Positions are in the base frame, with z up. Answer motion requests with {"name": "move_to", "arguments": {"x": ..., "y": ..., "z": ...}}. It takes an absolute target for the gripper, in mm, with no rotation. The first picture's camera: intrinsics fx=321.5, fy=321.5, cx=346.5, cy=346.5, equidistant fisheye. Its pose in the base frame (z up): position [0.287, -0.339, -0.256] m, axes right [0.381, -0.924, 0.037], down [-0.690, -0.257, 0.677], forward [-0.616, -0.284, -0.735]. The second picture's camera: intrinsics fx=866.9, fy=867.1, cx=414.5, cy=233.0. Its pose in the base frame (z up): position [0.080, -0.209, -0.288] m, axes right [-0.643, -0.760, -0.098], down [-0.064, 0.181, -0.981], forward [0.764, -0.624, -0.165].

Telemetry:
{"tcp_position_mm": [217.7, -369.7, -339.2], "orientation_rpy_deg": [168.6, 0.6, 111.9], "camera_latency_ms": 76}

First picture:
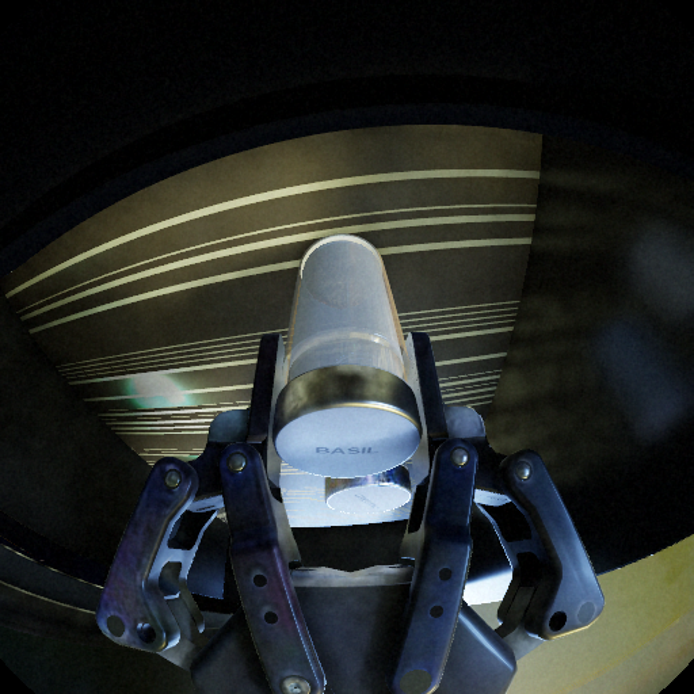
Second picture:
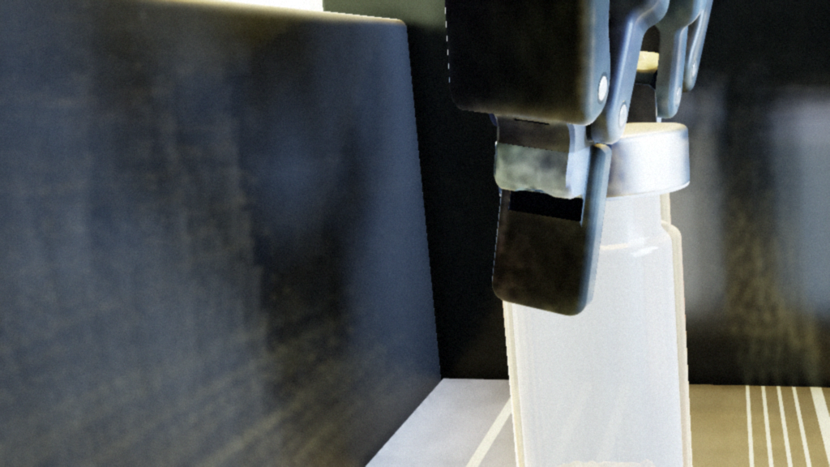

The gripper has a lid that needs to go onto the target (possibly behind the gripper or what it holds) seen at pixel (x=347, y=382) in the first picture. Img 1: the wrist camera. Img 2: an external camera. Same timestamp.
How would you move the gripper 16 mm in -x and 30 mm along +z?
{"name": "move_to", "arguments": {"x": 201.7, "y": -369.7, "z": -309.2}}
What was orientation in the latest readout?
[168.6, 0.6, 111.9]
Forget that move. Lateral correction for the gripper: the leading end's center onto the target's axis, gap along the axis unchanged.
{"name": "move_to", "arguments": {"x": 219.9, "y": -369.5, "z": -339.2}}
